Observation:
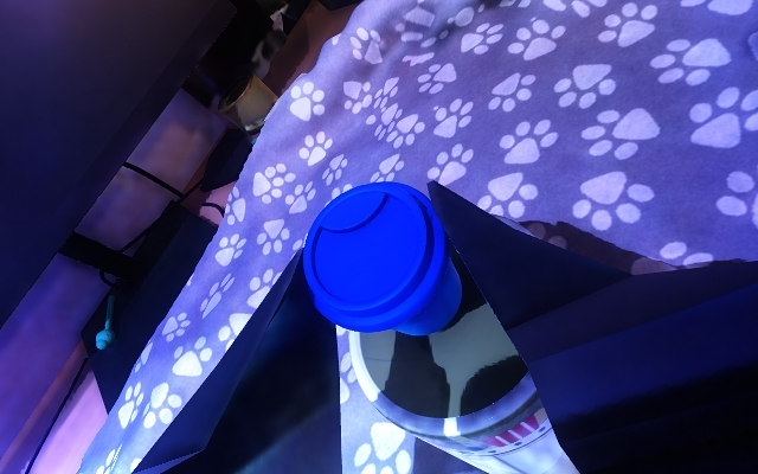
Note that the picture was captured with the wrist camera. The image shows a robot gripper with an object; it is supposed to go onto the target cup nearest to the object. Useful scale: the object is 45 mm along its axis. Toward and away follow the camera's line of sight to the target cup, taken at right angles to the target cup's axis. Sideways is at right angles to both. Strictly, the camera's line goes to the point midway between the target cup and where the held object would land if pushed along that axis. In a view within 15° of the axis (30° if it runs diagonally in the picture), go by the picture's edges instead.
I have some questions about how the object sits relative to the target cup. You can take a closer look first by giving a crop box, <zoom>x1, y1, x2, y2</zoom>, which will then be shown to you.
<zoom>240, 4, 710, 474</zoom>
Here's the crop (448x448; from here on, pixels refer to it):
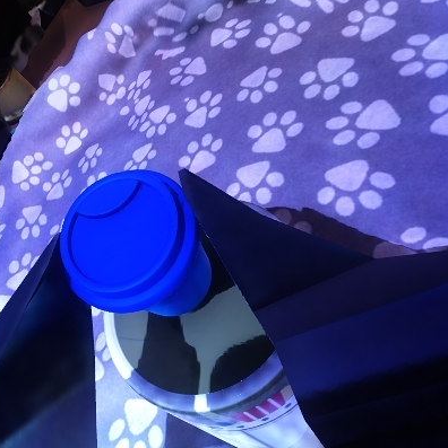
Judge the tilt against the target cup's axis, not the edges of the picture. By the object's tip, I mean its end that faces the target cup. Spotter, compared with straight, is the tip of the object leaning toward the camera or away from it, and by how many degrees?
Away from the camera, 14°
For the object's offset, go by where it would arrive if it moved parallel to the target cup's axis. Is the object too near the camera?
No
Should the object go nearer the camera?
Yes
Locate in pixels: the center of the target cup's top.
(192, 292)
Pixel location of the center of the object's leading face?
(172, 276)
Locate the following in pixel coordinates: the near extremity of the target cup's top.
(286, 364)
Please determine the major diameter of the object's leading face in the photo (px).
80
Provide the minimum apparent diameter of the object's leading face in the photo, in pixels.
74
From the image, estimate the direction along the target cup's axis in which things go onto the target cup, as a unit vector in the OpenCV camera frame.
[0.56, 0.47, 0.68]
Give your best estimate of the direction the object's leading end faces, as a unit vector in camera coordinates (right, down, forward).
[0.40, 0.38, 0.83]
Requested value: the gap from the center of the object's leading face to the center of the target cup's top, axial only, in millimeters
7.8
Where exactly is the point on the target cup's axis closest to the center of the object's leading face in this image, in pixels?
(181, 283)
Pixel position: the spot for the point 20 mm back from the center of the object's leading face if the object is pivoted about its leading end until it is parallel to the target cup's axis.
(140, 252)
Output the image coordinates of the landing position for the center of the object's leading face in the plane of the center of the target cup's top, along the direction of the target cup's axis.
(183, 285)
